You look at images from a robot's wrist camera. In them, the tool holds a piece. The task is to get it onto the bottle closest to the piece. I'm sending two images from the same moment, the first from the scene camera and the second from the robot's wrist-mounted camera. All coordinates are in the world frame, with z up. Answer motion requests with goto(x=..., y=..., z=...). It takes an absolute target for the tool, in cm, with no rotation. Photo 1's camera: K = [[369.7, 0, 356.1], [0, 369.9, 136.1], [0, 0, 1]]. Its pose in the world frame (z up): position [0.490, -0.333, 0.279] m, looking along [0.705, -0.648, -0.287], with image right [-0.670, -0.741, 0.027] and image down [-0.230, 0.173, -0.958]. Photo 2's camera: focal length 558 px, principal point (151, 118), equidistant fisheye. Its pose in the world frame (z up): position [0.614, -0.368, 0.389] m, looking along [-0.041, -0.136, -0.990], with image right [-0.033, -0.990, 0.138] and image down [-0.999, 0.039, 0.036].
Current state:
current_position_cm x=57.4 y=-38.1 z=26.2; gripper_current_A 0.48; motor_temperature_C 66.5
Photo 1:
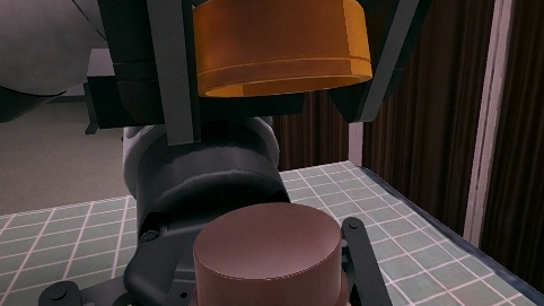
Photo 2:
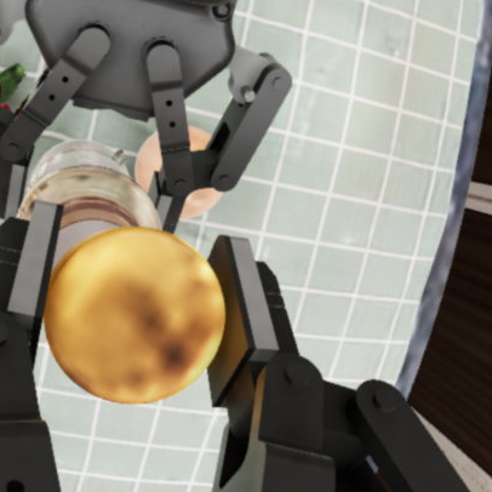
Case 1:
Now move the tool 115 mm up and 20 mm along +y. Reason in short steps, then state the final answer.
Now at x=57.4 y=-38.1 z=26.2
Move by x=0.0 y=2.0 z=11.5
x: 57.4 + 0.0 = 57.4
y: -38.1 + 2.0 = -36.1
z: 26.2 + 11.5 = 37.7
Answer: goto(x=57.4, y=-36.1, z=37.7)
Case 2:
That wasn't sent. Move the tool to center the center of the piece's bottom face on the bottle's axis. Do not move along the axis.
goto(x=57.2, y=-37.4, z=26.2)
